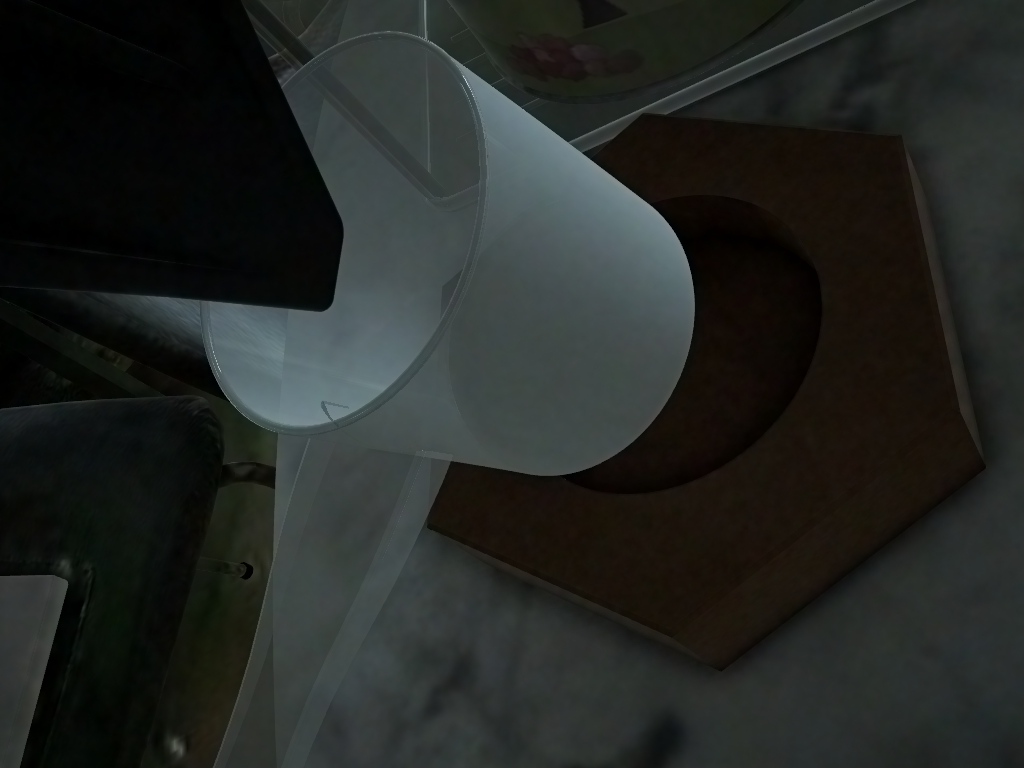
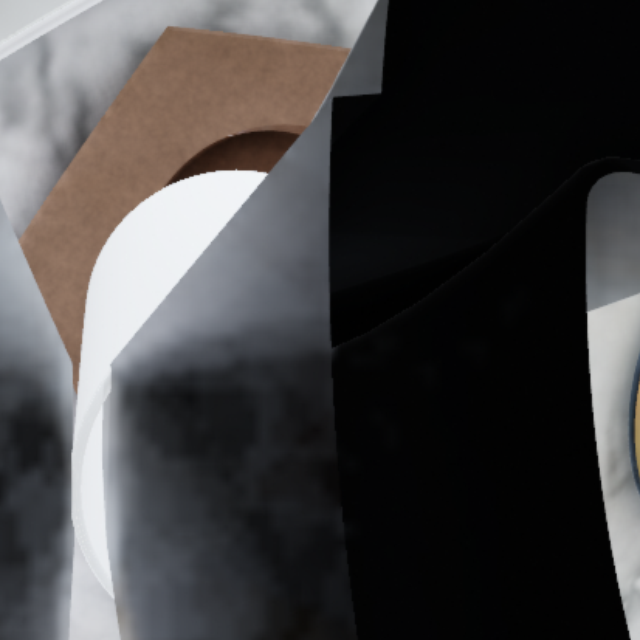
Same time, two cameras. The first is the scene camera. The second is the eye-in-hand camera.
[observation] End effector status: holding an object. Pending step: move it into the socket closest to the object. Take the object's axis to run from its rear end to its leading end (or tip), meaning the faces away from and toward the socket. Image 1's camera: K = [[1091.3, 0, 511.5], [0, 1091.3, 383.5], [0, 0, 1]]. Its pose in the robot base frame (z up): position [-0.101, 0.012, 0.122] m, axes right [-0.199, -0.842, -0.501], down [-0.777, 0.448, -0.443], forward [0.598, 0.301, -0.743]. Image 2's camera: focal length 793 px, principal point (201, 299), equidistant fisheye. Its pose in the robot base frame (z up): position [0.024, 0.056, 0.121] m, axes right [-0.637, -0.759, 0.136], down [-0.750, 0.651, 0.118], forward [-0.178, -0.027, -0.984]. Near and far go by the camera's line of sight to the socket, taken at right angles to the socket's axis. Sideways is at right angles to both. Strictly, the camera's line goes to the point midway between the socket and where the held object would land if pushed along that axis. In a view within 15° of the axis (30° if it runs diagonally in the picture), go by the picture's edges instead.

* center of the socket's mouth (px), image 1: (653, 336)
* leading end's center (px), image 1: (565, 330)
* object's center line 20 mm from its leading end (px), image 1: (482, 294)
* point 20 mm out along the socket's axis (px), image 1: (592, 264)
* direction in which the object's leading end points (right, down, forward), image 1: [0.59, 0.20, 0.78]
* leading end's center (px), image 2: (228, 307)
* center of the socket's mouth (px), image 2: (286, 276)
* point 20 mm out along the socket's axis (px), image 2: (321, 290)
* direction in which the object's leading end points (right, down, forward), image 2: [-0.12, -0.37, 0.92]
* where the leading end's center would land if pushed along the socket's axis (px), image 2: (222, 302)
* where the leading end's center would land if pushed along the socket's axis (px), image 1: (585, 350)
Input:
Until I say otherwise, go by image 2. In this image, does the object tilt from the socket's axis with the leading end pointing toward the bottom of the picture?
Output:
no
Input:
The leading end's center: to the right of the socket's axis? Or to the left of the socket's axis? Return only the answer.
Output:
left
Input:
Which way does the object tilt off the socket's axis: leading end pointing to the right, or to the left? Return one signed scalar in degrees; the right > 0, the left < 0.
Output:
0.5
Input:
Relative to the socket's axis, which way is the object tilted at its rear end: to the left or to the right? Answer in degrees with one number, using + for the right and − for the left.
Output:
-0.5
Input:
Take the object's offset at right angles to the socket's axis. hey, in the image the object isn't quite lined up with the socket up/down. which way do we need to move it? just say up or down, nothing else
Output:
up
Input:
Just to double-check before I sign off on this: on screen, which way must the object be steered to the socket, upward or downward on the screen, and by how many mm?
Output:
Upward, 4.0 mm
